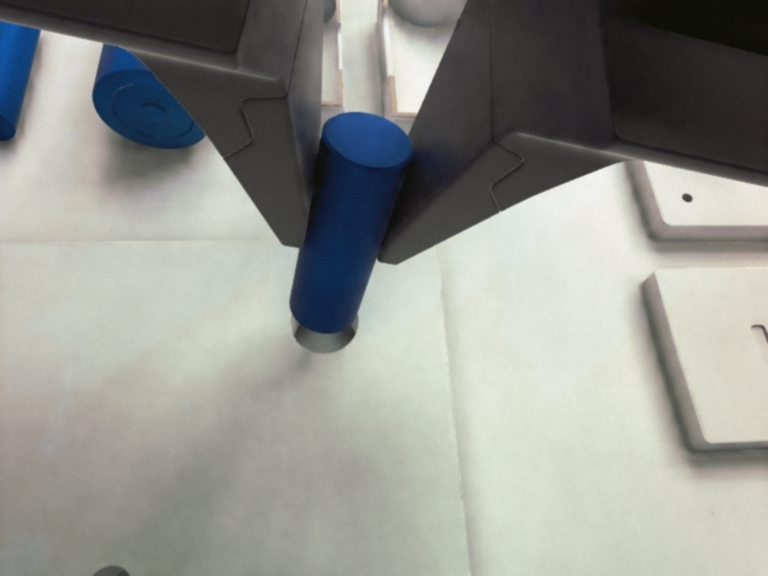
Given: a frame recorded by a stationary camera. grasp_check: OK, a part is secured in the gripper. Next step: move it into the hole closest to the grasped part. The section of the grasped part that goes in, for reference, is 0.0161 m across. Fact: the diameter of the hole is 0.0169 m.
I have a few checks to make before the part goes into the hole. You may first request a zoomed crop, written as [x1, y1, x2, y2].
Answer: [180, 30, 580, 430]
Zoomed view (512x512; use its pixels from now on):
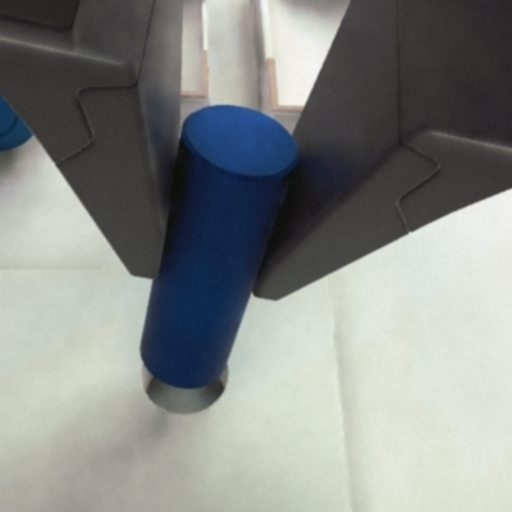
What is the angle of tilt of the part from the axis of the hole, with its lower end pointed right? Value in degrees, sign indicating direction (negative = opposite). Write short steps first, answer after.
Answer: Lower end at [183, 354]
30 mm back along its center line: [214, 239]
If it were straight, that would be at [180, 268]
The difference has a component of 35.2 px right
At about 6.74 px/mm, that's 35.2 / 6.74 = 5.2 mm
Its tail end leans asin(5.2 / 30) = 10° that way, so its lower end points left
Answer: -10
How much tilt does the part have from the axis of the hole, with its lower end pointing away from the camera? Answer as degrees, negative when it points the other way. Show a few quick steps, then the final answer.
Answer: If it were straight, the part would be seen about 25° from end-on
It's seen about 37° from end-on
Its tail end leans 37 - 25 = 12° farther from the camera, so its lower end points closer to the camera
Answer: -12
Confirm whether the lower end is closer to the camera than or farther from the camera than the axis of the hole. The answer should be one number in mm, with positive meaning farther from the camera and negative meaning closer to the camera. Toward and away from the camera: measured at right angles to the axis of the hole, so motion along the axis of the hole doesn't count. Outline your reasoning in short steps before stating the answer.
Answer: Lower end at [183, 354], hole at [184, 372]
Gap along the axis ≈ 12.7 mm
Pushed straight in, it lands at [184, 381]
Its miss has a component of 8.5 px closer to the camera
Scale that way ≈ 4.65 px/mm
Offset = 8.5 / 4.65 = 1.8 mm
Answer: -1.8
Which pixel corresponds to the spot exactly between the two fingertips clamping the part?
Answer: [216, 259]
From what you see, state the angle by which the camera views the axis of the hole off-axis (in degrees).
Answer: 23 degrees
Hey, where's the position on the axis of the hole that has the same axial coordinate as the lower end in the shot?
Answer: [183, 345]
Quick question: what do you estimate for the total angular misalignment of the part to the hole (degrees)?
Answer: 15 degrees
